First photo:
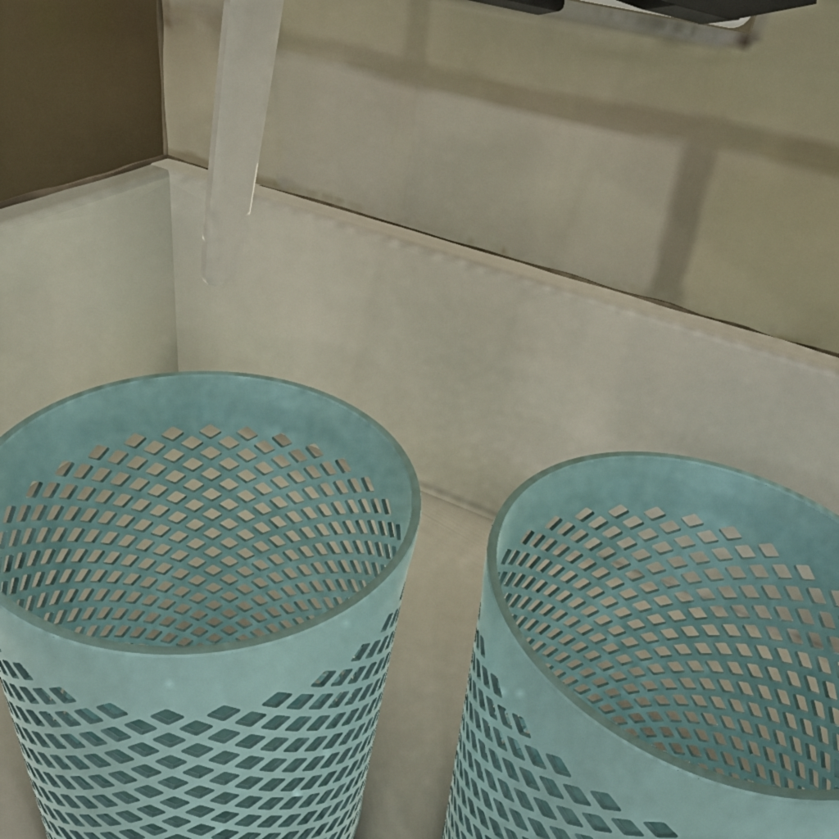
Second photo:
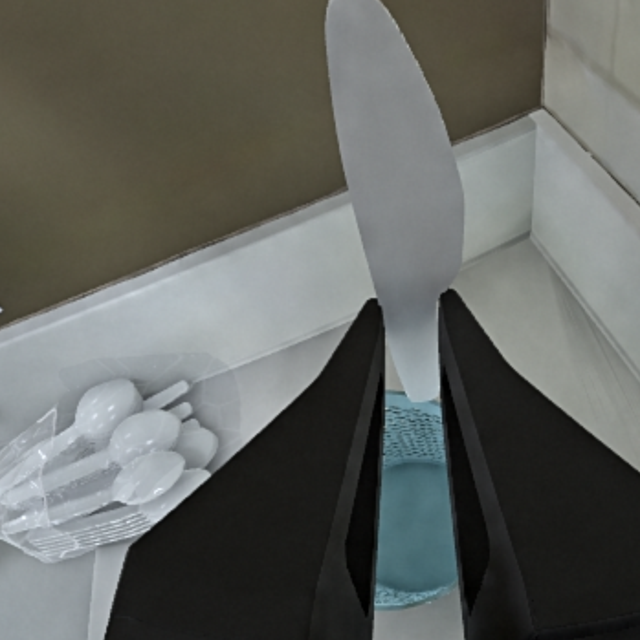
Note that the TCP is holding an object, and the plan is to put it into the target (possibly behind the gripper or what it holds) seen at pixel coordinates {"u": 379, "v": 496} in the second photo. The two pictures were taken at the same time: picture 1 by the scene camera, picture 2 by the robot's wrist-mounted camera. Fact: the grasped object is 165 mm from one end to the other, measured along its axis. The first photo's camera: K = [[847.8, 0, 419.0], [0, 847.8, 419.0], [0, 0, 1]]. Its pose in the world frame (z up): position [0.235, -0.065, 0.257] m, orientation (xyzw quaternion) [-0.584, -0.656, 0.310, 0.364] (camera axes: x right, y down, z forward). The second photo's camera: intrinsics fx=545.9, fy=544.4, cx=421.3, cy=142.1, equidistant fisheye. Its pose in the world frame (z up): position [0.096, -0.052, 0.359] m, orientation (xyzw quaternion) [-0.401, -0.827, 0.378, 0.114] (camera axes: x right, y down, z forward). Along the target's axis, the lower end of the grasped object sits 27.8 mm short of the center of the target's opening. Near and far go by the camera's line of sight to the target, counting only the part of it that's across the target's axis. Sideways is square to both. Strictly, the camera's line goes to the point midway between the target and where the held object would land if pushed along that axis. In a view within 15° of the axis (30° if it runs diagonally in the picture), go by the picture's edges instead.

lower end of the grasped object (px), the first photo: (218,283)
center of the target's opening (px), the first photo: (202,482)
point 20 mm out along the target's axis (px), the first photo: (200,401)
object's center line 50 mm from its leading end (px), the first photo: (249,56)
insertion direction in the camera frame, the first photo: [-0.12, 0.83, 0.54]
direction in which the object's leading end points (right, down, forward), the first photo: [-0.25, 0.79, 0.56]
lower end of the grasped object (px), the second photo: (424,398)
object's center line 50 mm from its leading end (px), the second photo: (419,359)
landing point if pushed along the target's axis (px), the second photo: (431,420)
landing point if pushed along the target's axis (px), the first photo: (220,388)
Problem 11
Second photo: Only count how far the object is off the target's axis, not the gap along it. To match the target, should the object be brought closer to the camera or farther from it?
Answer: Closer
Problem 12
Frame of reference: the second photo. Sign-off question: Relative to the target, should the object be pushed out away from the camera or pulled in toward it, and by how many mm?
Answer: In toward the camera, 16 mm
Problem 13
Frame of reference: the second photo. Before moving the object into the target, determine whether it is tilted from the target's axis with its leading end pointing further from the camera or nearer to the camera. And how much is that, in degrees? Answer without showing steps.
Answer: further, 8.3 deg
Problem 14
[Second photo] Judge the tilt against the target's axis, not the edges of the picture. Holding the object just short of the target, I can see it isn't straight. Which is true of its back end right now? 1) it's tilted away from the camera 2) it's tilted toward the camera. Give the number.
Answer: 2
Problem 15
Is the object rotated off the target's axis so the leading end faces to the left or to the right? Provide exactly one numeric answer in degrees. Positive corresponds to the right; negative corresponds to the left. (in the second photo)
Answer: -0.7
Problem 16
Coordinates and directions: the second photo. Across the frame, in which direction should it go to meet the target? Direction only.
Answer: left
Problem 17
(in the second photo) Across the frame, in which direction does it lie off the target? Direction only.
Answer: right
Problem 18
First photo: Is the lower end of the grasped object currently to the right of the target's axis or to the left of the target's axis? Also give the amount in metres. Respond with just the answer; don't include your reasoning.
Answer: right, 0.004 m
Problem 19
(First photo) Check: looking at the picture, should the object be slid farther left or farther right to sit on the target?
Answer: Farther left
